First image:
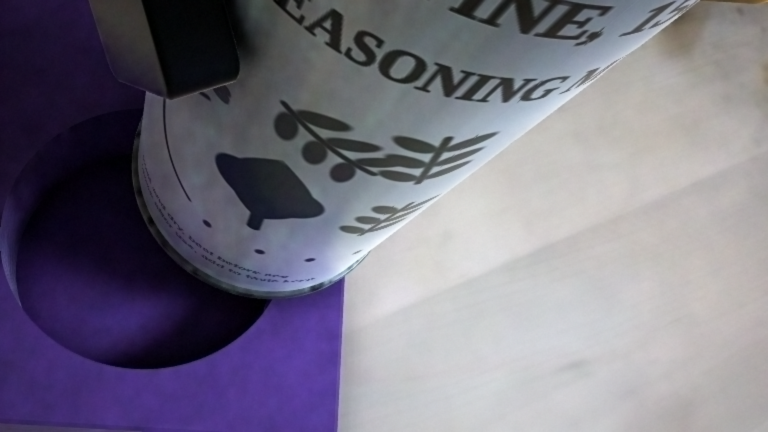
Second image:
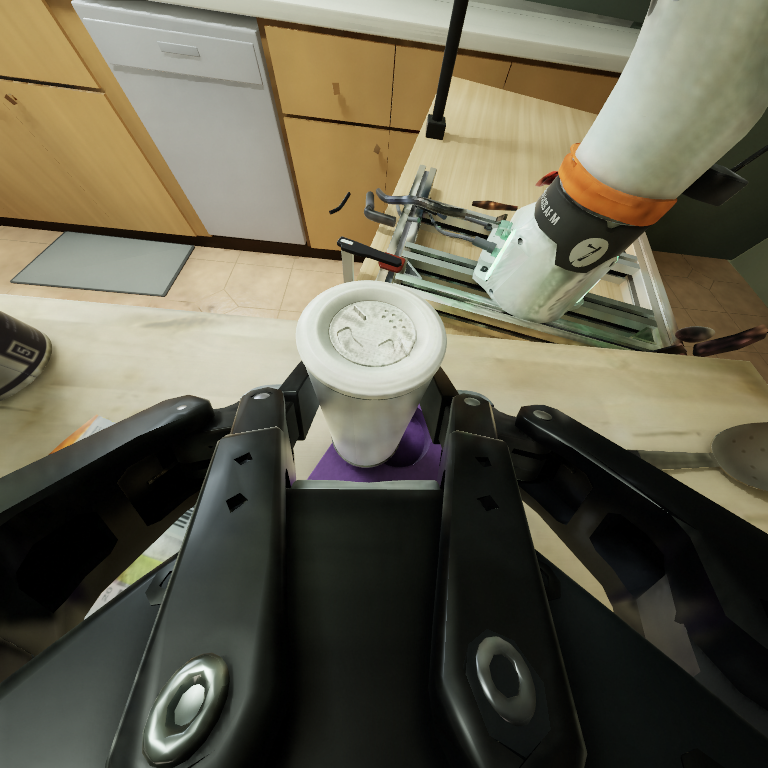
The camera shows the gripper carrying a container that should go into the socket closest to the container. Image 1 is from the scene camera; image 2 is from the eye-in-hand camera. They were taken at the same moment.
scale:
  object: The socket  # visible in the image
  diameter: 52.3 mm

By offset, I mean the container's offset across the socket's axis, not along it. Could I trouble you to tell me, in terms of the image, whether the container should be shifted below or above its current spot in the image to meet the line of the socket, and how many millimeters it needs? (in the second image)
Above, 2 mm

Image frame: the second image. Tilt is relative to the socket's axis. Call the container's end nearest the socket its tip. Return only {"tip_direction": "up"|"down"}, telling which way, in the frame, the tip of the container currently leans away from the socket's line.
{"tip_direction": "down"}

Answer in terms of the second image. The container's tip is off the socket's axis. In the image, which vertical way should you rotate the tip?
Up

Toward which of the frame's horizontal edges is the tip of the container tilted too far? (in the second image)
Toward the bottom edge

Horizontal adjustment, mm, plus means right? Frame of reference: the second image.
24 mm
